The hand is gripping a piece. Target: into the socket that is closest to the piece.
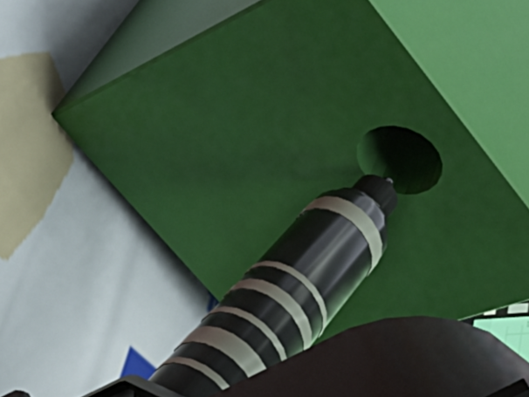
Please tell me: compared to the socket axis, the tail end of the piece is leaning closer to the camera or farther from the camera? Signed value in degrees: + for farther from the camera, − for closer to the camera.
-2
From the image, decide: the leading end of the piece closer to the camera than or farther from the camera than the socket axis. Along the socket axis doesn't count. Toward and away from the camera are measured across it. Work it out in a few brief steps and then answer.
Leading end at (389, 179), socket at (399, 160)
Gap along the axis ≈ 1.9 mm
Pushed straight in, it lands at (392, 171)
Its miss has a component of 12.8 px farther from the camera
Scale that way ≈ 4.86 px/mm
Offset = 12.8 / 4.86 = 2.6 mm
So: farther
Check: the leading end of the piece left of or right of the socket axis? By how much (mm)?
left, 0.4 mm
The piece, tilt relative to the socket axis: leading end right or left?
right
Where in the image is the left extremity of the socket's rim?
(357, 144)
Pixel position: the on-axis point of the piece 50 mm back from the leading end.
(205, 394)
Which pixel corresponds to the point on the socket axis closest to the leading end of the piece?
(395, 168)
